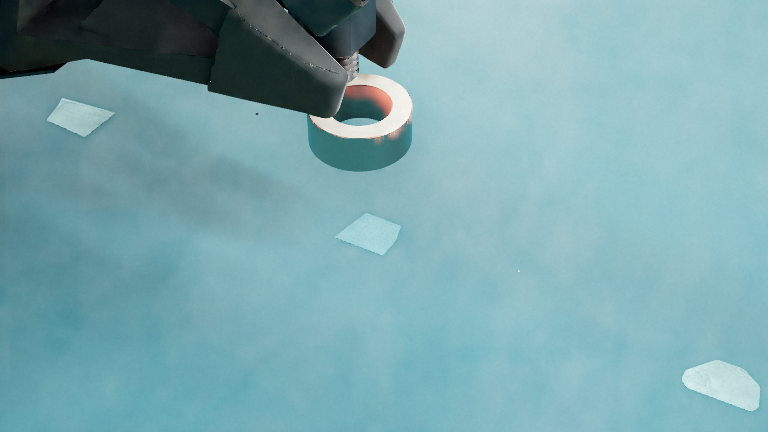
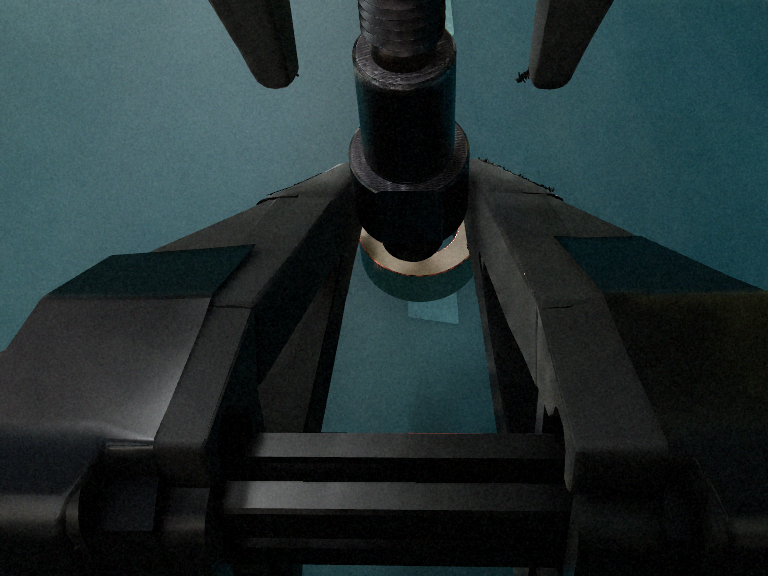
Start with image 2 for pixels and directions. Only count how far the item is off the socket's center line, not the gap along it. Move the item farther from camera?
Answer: Yes

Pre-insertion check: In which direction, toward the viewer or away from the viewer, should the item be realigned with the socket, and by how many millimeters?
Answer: Away from the viewer, 7.4 mm

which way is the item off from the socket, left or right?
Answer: left
